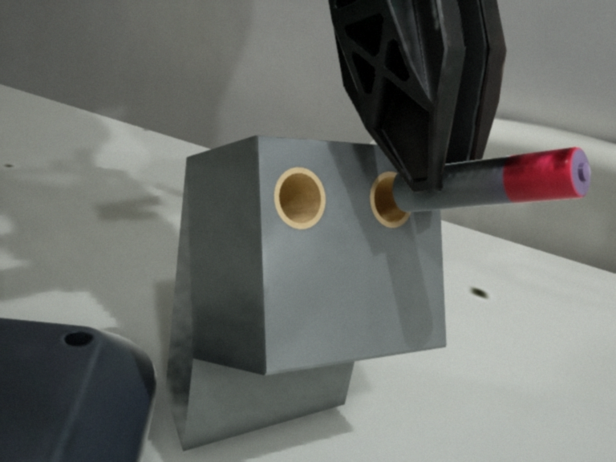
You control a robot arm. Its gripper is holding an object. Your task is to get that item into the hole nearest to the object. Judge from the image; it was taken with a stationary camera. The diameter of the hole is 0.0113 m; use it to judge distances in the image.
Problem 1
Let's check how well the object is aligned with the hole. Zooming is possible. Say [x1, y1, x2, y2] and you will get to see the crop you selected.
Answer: [320, 100, 520, 300]
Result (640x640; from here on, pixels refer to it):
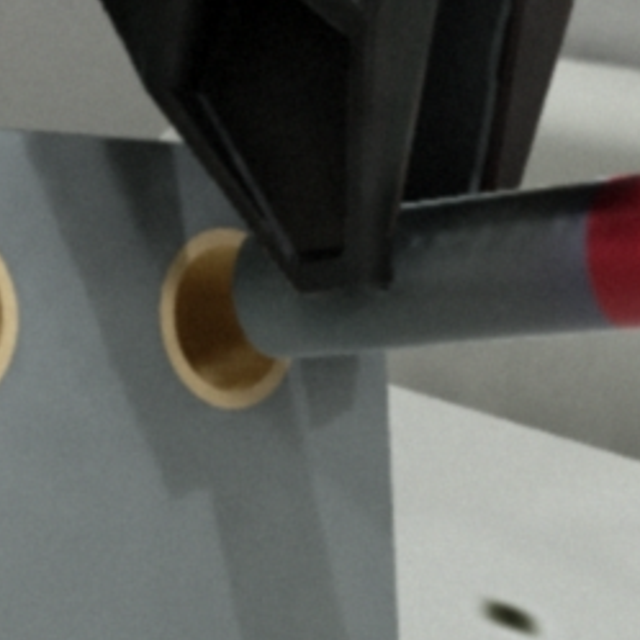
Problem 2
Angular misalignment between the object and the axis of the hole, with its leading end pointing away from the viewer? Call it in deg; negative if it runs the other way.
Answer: -11.7
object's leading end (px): [265, 291]
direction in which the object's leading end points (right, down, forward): [-0.73, 0.05, 0.69]
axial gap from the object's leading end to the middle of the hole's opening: 4 mm
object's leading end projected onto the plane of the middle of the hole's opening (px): [227, 297]
